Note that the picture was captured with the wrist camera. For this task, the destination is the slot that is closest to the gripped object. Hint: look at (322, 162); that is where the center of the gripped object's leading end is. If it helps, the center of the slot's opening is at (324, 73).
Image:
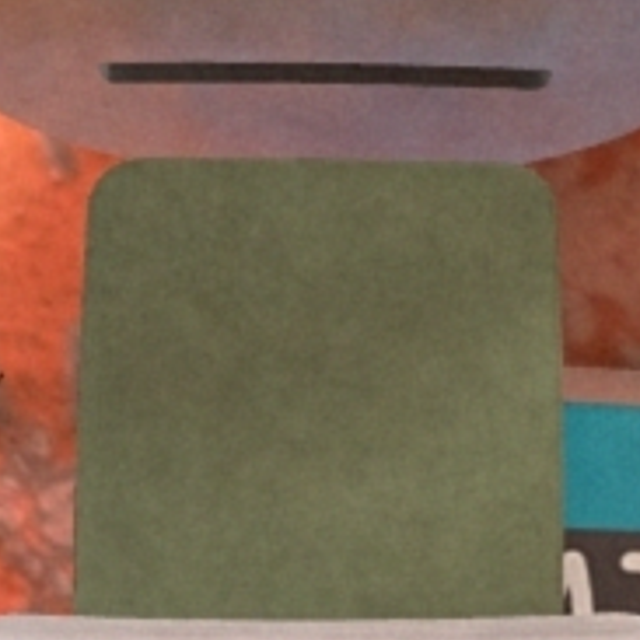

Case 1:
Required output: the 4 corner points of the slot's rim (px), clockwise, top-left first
(94, 62), (555, 69), (544, 90), (104, 83)
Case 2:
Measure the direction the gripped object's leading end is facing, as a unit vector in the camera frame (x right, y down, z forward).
[0.01, -0.98, 0.17]
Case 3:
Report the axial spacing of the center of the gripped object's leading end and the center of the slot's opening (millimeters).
16.1 mm
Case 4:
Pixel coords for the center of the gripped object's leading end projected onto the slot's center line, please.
(323, 167)
